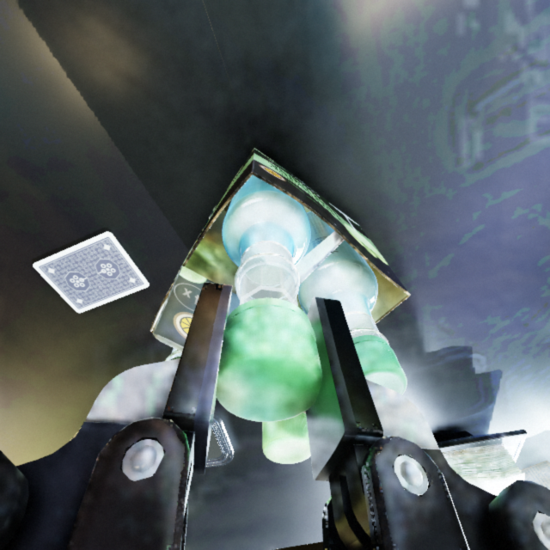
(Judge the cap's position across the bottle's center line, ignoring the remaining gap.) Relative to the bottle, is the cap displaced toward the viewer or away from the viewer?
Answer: Toward the viewer
